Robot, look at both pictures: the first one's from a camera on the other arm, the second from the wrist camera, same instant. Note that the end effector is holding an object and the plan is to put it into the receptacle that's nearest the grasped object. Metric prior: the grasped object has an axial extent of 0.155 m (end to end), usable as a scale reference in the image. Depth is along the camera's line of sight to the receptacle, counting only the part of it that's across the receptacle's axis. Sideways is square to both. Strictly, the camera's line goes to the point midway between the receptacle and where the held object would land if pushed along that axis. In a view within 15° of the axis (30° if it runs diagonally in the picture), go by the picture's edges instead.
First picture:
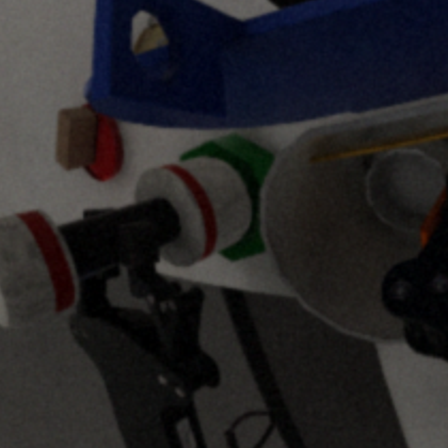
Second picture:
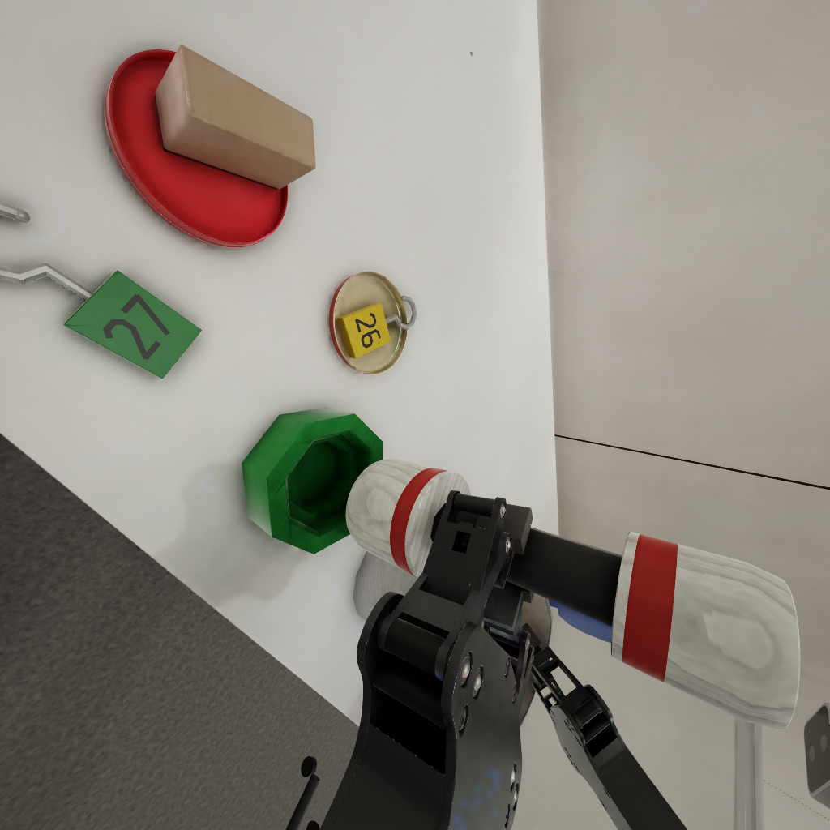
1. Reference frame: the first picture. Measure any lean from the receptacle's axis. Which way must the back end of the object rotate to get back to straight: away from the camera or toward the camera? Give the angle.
Toward the camera, 2°
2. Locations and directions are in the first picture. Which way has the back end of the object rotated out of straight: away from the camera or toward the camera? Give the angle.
Away from the camera, 2°
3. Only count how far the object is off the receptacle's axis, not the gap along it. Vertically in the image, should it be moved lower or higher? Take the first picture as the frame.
Lower
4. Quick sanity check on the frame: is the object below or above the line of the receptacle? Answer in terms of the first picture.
Above
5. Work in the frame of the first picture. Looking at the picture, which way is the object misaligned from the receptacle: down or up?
Up
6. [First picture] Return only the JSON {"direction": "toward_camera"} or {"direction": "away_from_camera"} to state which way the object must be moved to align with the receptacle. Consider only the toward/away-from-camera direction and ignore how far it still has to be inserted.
{"direction": "away_from_camera"}
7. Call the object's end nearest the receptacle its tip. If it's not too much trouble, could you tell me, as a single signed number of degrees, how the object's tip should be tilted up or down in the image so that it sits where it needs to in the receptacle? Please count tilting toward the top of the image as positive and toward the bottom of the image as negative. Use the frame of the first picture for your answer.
+4°
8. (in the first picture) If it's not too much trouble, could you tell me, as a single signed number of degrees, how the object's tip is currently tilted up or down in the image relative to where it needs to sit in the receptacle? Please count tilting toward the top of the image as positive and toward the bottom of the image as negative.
-4°
